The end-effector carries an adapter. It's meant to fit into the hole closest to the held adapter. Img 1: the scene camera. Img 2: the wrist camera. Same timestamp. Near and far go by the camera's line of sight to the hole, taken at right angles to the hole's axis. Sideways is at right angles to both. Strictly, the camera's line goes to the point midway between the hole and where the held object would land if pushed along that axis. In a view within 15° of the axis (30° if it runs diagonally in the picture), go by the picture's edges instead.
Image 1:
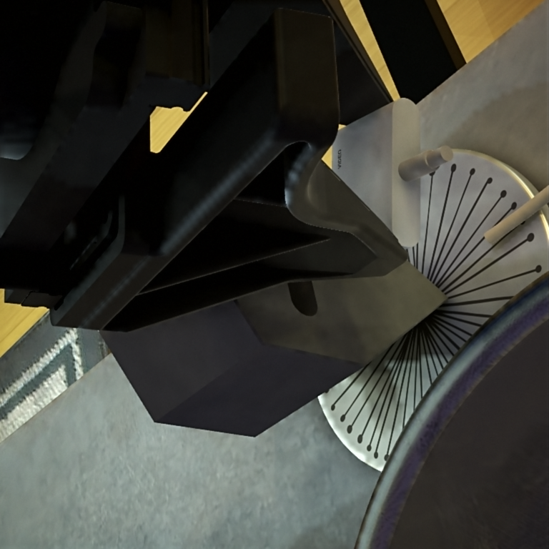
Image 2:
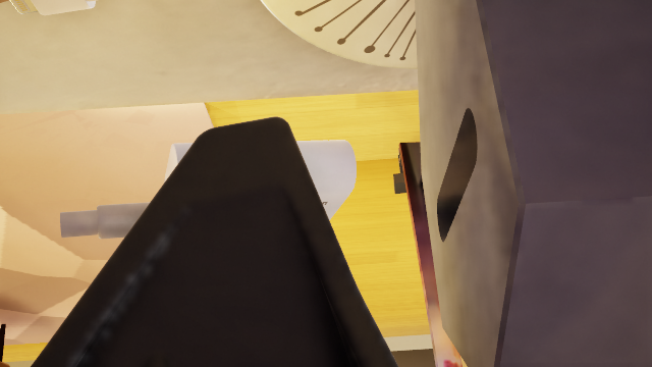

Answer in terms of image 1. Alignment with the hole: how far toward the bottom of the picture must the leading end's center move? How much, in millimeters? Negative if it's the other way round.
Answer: 3.4
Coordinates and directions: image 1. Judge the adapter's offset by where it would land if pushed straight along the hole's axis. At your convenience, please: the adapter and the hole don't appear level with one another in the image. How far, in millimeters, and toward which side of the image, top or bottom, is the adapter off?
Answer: Toward the top, 3.4 mm
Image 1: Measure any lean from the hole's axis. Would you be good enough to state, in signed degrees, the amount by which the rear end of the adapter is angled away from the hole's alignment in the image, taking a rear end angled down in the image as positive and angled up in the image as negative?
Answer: +10°
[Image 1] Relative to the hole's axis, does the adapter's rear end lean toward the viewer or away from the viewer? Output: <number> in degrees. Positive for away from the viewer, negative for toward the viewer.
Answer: -20
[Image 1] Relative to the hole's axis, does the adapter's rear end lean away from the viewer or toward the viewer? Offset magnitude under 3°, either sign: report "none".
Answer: toward
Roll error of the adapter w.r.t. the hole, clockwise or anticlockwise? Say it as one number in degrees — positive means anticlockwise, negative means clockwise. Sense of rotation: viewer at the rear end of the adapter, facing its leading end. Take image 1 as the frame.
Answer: 0
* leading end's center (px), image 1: (344, 198)
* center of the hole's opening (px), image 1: (293, 253)
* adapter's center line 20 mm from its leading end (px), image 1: (391, 178)
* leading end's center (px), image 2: (317, 208)
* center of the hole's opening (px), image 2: (453, 183)
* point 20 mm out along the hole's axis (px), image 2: (337, 190)
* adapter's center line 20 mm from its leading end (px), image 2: (202, 215)
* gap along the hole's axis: 23.6 mm
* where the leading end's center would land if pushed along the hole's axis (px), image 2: (452, 200)
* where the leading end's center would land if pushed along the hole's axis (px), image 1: (286, 243)
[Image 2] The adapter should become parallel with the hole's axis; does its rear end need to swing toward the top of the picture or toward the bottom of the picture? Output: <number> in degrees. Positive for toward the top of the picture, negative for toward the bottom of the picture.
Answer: 0
